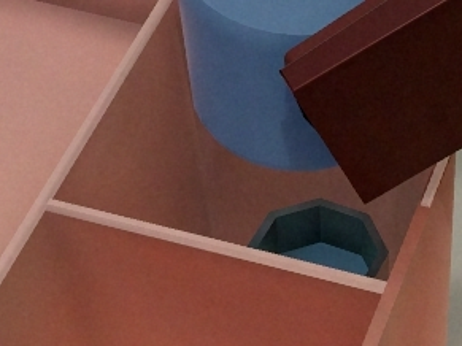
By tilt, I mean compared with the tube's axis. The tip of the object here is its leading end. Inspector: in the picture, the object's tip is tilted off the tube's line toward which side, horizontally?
Left
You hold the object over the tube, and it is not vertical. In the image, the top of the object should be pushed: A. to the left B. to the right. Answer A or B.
A
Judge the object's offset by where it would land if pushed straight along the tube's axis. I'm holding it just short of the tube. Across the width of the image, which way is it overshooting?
To the left.
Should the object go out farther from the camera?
Yes
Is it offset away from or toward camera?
Toward
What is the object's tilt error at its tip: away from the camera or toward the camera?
The tip is off by 2° toward the camera.
